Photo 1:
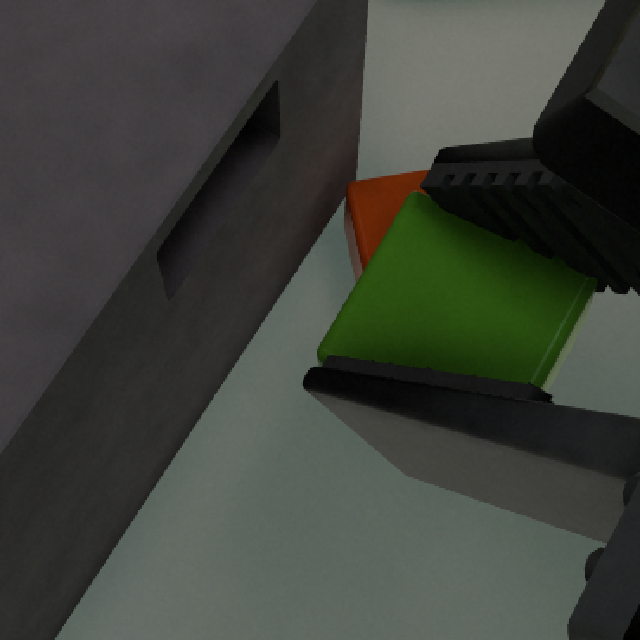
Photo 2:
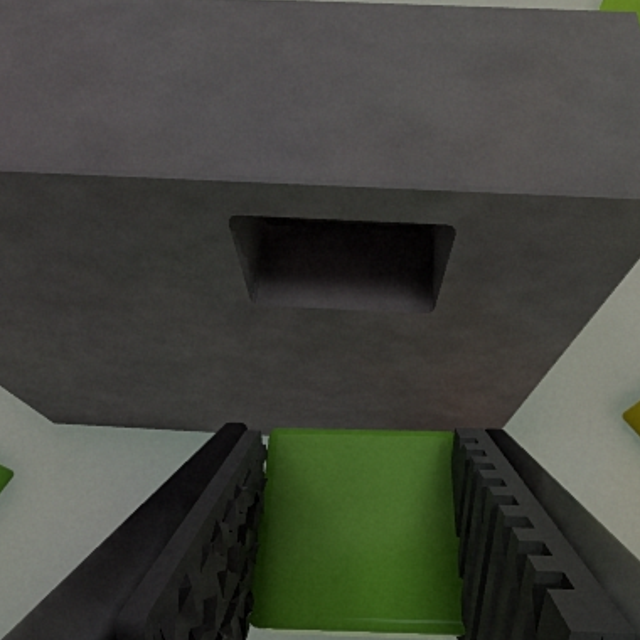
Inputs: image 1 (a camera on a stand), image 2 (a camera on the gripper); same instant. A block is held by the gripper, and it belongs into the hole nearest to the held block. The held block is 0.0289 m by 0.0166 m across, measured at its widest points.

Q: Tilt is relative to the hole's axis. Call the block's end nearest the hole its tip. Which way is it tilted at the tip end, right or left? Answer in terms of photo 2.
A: left
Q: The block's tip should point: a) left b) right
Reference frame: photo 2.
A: b
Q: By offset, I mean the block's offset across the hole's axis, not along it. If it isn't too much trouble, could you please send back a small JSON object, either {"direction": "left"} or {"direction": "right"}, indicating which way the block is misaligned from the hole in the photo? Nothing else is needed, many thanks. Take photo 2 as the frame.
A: {"direction": "right"}
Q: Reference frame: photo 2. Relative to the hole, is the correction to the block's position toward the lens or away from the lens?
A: Toward the lens
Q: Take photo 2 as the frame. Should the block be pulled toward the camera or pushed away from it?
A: pulled
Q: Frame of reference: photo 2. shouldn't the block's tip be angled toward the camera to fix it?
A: yes
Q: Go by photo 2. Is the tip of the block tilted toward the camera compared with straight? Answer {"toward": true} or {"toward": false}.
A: {"toward": false}
